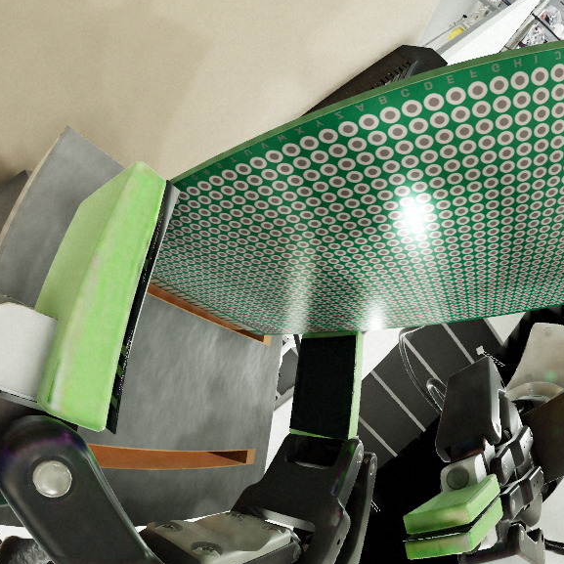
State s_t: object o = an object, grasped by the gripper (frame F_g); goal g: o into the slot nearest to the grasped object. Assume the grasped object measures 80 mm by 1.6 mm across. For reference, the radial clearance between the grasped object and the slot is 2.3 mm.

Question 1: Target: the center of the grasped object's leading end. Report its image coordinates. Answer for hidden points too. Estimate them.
(183, 297)

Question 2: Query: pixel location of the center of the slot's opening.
(194, 304)

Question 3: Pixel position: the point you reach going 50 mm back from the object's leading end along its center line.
(325, 279)

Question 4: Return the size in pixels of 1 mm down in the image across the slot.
2.9

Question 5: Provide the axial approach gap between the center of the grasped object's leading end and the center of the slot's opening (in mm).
1.6 mm

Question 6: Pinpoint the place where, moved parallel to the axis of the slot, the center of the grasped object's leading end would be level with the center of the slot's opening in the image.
(180, 297)

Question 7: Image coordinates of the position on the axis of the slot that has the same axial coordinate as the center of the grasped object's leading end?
(197, 304)

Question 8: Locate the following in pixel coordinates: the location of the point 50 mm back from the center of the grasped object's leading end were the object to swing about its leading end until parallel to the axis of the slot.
(328, 280)

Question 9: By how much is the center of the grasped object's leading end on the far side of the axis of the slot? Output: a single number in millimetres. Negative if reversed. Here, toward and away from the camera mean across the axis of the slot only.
-6.0

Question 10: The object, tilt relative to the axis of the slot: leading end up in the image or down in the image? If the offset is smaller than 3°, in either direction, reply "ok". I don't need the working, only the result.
ok

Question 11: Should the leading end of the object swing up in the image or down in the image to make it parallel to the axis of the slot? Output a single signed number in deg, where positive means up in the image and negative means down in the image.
0.2

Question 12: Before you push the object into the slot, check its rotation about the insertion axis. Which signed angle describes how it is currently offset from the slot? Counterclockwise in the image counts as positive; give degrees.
-1.7°

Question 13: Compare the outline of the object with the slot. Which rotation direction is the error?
Clockwise

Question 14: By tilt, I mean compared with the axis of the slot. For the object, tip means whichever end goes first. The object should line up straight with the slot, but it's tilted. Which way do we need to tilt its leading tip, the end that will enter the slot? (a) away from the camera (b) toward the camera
b

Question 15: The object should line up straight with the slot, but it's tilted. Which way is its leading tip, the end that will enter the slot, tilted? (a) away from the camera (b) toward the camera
a
